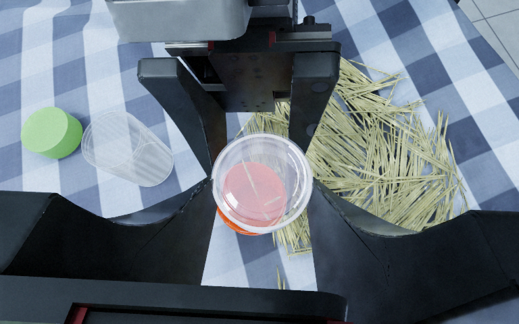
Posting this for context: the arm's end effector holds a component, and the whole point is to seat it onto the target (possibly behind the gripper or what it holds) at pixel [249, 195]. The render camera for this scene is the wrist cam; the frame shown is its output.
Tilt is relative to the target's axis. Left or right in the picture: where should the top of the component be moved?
Left

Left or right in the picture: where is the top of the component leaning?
Right

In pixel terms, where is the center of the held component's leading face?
(262, 191)

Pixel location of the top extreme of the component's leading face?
(262, 152)

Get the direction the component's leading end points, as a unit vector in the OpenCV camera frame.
[0.01, 0.30, 0.95]

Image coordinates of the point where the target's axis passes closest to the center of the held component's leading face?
(246, 191)

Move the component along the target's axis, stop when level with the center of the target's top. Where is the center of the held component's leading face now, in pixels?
(263, 195)

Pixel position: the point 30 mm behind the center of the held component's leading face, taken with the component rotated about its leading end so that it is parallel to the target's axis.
(256, 178)
